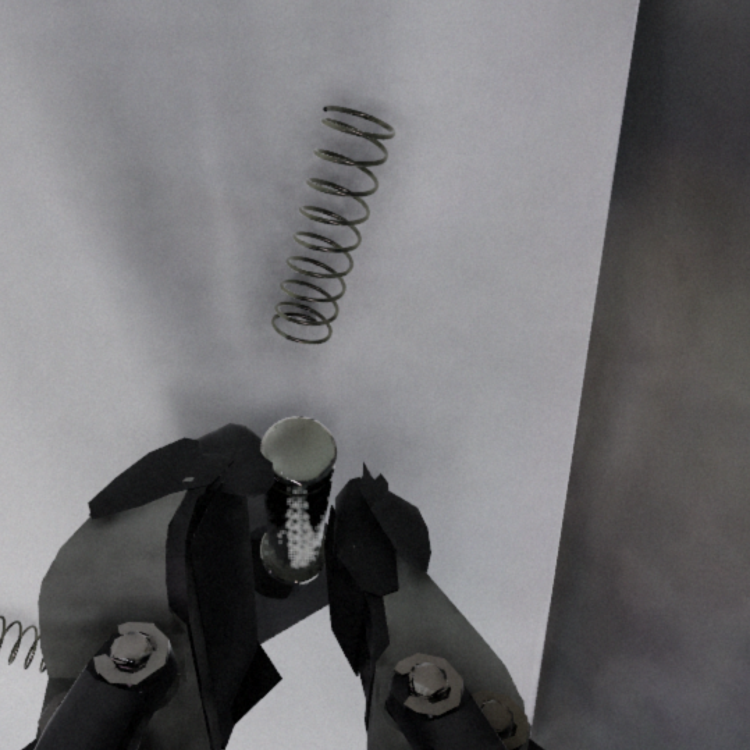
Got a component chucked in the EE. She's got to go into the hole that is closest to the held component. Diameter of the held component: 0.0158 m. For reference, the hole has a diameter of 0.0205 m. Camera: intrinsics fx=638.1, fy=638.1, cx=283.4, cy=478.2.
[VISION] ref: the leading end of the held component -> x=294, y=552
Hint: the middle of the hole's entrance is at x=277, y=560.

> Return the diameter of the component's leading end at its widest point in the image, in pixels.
67
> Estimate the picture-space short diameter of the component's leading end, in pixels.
64
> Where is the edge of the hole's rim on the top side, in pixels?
x=277, y=523
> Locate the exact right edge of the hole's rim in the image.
x=313, y=562
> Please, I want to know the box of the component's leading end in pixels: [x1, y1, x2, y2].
[260, 520, 327, 585]
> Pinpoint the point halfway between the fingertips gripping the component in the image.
x=296, y=506
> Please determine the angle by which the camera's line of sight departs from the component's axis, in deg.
15.6
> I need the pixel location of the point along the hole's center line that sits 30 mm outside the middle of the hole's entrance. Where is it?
x=313, y=531
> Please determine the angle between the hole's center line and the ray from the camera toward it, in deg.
20.1
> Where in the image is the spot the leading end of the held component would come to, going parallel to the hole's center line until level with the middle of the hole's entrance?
x=272, y=569
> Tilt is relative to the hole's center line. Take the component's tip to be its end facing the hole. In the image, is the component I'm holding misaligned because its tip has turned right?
Yes
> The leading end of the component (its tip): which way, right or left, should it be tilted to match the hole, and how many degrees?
Left, 16.3°
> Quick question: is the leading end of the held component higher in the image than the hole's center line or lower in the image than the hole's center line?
lower
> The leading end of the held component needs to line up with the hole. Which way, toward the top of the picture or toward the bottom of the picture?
up
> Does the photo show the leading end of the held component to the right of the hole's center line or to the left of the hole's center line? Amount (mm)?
1 mm left
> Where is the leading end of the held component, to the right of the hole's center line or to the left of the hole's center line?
left
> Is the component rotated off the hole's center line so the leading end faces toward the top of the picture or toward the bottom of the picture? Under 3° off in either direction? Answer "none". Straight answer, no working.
none
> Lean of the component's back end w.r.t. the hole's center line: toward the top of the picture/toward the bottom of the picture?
up
